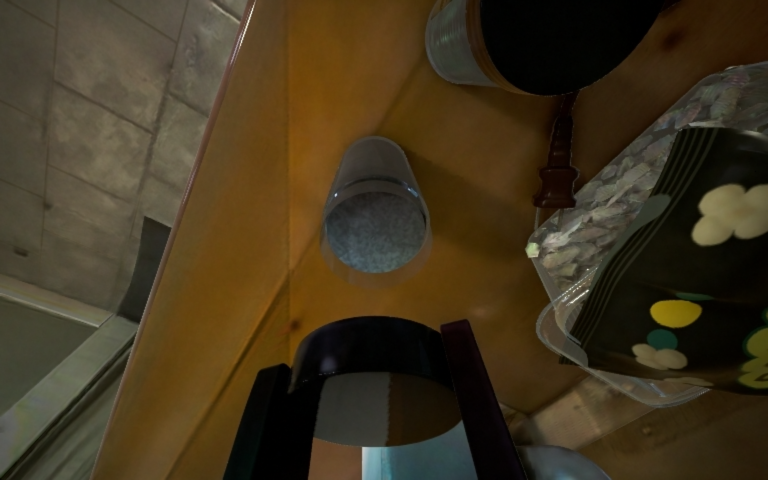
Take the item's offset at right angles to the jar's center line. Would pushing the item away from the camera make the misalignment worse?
Yes
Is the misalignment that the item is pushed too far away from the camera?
Yes
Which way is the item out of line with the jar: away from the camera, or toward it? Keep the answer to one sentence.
It is out of line away from the camera.
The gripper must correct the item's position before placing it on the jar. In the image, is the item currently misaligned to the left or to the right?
To the left
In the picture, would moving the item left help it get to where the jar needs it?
No
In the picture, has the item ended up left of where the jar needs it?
Yes
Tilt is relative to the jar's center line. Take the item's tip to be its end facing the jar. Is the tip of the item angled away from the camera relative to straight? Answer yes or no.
no
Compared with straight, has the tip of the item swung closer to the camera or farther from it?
closer
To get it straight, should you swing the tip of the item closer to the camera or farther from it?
farther
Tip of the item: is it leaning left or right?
Right.
